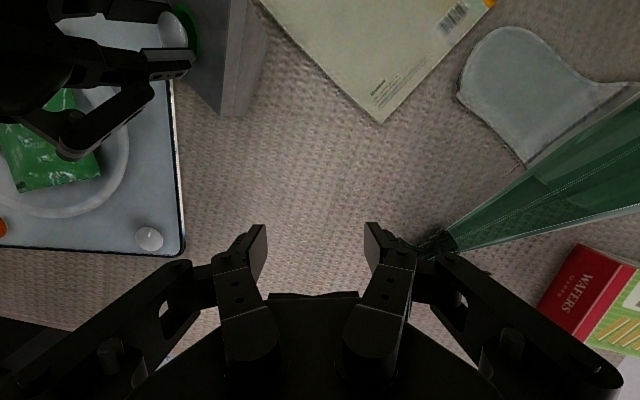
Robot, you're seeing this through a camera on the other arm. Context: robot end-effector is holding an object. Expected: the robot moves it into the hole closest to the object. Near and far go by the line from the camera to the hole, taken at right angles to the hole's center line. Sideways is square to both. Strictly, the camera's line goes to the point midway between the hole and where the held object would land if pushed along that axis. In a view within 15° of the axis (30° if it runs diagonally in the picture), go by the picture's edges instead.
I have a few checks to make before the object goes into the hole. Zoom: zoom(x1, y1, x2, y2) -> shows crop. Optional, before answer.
zoom(130, 0, 230, 100)
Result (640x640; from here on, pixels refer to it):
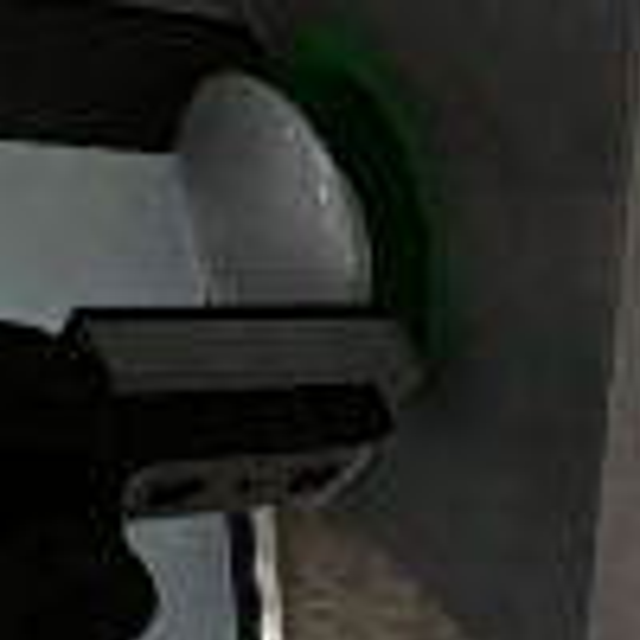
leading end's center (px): (316, 234)
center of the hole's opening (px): (360, 225)
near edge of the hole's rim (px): (426, 228)
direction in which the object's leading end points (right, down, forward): [0.50, -0.44, 0.75]
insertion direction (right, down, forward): [0.64, -0.38, 0.67]
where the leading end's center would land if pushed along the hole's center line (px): (353, 235)
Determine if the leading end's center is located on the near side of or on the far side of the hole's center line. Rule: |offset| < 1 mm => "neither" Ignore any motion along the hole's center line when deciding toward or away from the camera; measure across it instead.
far side
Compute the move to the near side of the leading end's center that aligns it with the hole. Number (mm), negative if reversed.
2
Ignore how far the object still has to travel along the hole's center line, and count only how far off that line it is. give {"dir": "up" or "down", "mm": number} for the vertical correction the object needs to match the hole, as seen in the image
{"dir": "up", "mm": 1}
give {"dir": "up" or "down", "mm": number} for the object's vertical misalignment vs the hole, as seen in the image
{"dir": "down", "mm": 1}
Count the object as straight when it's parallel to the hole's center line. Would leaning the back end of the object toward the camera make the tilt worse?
Yes
